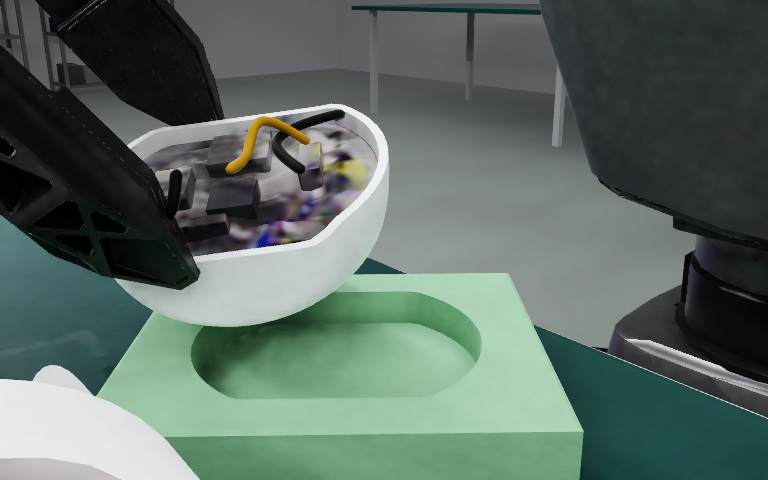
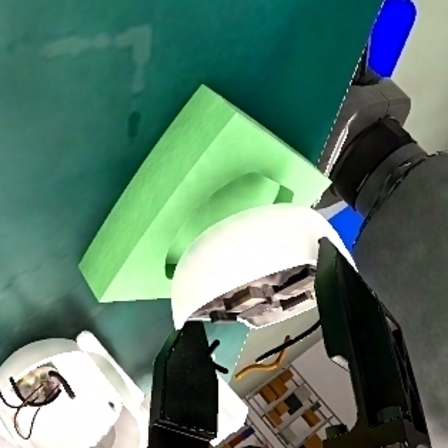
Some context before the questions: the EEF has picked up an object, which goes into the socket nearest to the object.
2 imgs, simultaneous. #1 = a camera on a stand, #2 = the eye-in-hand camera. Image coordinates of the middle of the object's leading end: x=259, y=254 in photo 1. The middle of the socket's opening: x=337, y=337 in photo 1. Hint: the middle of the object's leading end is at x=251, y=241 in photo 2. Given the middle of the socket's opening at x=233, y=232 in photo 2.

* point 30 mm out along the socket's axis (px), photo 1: x=335, y=236
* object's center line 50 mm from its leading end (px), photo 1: x=213, y=98
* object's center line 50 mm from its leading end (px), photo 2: x=292, y=352
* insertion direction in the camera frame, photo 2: [-0.63, -0.71, 0.30]
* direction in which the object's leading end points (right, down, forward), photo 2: [-0.33, -0.90, 0.30]
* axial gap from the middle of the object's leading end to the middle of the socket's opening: 21 mm
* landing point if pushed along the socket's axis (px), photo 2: x=222, y=209
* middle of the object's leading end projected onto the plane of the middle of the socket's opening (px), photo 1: x=263, y=322

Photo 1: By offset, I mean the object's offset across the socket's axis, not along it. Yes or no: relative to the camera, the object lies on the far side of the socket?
Yes

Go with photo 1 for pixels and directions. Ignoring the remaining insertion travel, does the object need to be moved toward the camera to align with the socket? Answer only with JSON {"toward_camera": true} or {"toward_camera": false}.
{"toward_camera": true}

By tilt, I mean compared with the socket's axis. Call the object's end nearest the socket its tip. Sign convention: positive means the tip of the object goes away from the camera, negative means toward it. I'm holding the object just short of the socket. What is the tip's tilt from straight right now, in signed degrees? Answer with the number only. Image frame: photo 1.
18.3

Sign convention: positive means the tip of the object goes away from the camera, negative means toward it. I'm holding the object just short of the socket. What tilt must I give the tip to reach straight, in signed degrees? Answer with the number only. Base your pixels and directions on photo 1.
-18.3

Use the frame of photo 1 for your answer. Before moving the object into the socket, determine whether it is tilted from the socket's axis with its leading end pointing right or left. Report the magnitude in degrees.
right, 9.3°

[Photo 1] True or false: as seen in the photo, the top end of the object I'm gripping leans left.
True

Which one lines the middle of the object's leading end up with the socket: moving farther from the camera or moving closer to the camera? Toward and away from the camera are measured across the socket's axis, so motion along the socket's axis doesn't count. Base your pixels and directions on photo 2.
farther

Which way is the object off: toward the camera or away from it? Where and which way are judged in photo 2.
Toward the camera, 25 mm.
